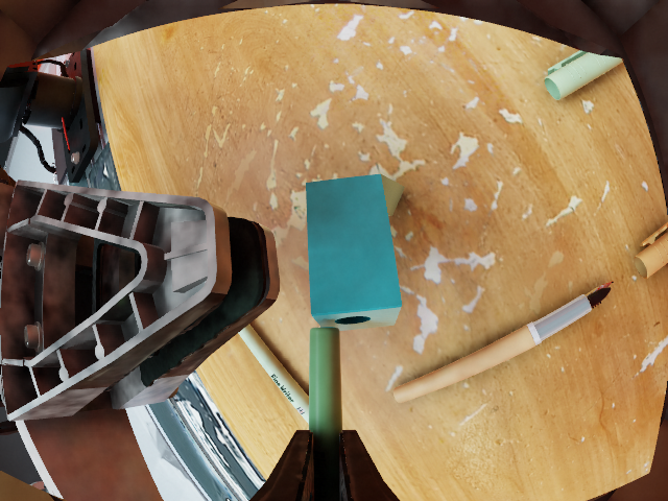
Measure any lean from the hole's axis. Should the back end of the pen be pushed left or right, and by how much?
Right, 4°
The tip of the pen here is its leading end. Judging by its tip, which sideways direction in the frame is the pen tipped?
Right
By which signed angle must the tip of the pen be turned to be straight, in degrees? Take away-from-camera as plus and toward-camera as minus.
+9°
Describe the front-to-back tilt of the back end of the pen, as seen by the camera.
Leaning away from the camera
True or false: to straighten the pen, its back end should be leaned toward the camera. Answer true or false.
true
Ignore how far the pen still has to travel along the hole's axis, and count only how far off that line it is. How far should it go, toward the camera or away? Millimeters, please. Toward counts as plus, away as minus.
-2.8 mm
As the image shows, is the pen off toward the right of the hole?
No
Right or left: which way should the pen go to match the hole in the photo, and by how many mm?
Right, 8.9 mm
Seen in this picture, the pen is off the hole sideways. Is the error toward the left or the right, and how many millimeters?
Toward the left, 8.9 mm
